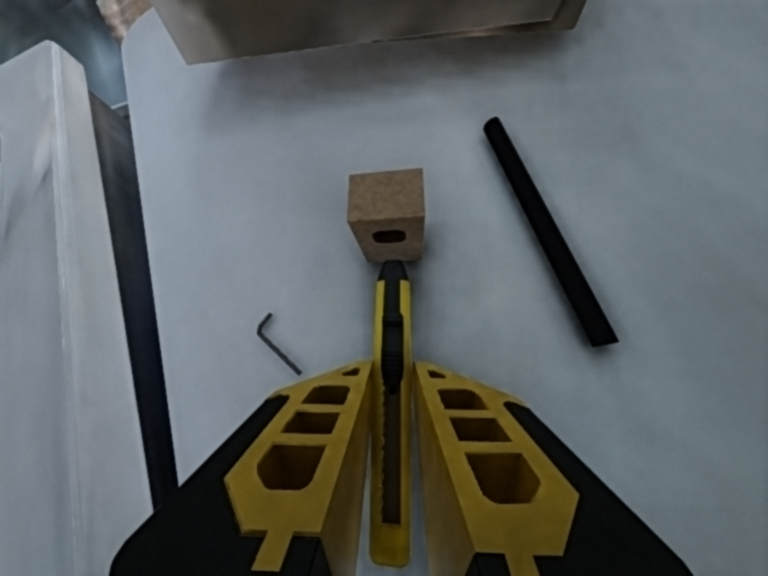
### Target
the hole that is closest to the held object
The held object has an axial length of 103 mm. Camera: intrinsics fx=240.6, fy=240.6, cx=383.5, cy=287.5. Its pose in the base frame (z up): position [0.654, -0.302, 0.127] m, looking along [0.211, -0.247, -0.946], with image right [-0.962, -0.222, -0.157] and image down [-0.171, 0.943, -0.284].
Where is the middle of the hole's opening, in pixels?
(389, 237)

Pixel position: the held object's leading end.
(393, 263)

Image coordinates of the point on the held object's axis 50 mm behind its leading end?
(392, 379)

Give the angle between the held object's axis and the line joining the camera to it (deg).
64°

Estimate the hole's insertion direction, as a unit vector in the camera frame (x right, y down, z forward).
[0.00, -0.96, 0.29]

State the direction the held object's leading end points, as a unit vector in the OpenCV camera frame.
[0.02, -0.94, 0.34]

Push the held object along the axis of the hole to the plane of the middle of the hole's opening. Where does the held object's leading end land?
(393, 239)

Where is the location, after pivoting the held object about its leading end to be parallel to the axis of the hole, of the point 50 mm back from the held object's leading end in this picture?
(394, 379)

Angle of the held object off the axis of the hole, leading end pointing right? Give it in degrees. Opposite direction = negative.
1

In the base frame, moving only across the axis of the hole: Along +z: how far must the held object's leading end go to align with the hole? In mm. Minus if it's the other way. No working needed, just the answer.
3

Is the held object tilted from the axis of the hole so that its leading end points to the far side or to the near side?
far side

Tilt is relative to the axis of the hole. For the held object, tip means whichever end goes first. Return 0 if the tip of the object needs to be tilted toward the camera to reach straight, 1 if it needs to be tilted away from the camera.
0

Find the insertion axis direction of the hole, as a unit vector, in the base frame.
[0.22, -0.97, 0.00]

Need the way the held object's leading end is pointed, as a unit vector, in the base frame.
[0.21, -0.98, -0.06]

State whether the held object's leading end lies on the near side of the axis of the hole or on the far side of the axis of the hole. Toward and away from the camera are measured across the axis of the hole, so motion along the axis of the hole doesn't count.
far side

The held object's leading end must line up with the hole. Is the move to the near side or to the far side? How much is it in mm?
near side, 3 mm

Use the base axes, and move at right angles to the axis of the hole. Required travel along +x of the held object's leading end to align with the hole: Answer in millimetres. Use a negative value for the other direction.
2

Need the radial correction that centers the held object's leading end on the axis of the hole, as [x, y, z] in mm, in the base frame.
[1.5, 0.3, 3.0]
